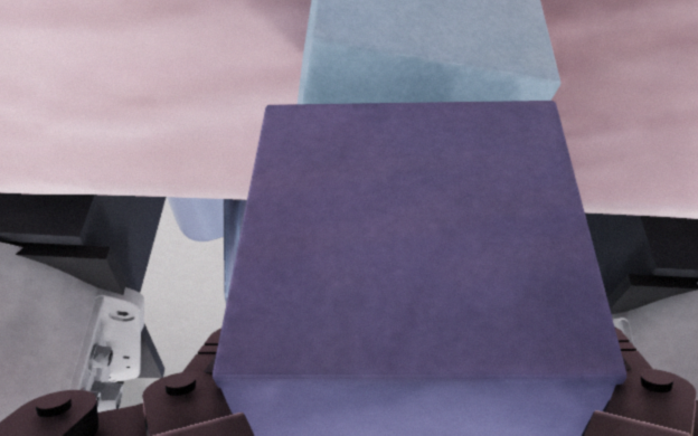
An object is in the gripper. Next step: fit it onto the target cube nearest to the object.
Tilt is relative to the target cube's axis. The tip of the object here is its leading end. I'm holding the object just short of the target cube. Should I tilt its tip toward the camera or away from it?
Toward the camera.
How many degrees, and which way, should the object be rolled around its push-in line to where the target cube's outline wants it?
15° clockwise.
